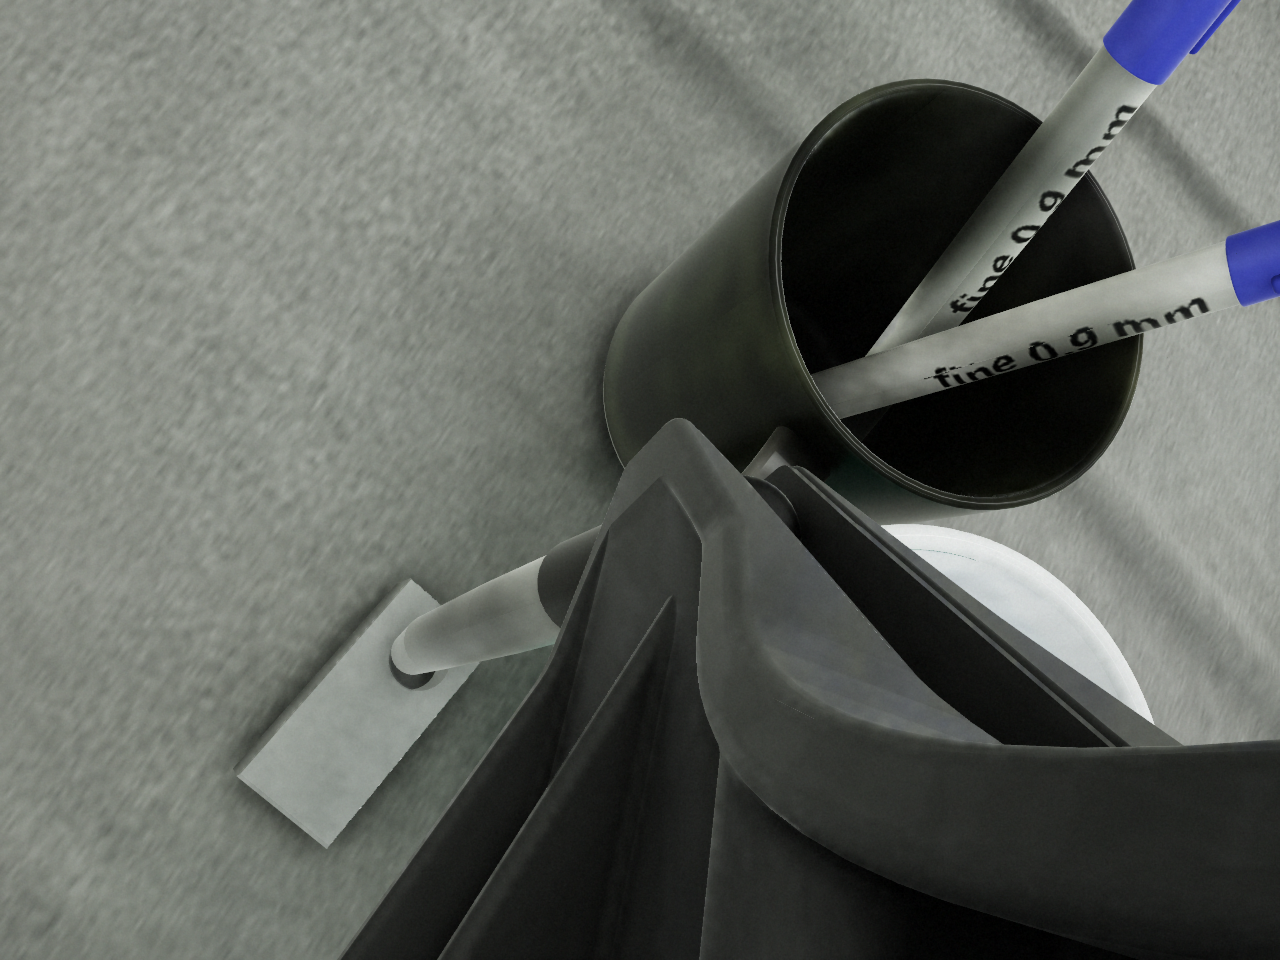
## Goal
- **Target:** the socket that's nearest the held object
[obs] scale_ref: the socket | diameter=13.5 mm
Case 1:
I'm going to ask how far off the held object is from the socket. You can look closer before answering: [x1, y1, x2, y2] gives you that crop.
[360, 580, 520, 740]
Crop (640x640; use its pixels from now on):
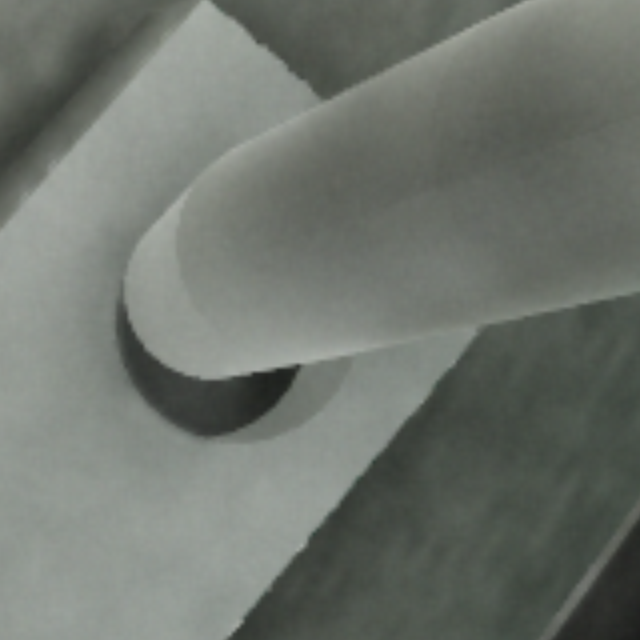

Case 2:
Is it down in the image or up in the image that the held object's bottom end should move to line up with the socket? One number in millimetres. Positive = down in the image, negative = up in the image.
1

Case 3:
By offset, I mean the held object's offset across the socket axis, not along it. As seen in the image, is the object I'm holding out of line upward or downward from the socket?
upward

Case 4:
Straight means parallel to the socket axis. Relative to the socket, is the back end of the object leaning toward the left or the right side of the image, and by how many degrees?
Toward the right side, 2 degrees

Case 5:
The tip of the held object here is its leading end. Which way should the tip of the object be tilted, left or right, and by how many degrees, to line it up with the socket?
Right, 2 degrees

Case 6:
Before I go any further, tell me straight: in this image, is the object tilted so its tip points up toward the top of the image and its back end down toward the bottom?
No

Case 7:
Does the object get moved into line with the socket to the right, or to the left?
right

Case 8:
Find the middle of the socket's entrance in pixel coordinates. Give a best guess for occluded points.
[239, 319]

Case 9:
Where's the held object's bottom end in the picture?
[204, 295]

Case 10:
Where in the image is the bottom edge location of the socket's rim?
[235, 445]

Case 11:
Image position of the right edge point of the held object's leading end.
[287, 296]

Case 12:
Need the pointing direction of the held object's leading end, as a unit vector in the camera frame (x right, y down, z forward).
[-0.40, 0.25, 0.88]

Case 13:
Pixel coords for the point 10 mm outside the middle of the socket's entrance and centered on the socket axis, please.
[273, 318]

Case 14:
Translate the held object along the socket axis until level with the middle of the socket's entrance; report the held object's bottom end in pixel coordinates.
[195, 295]
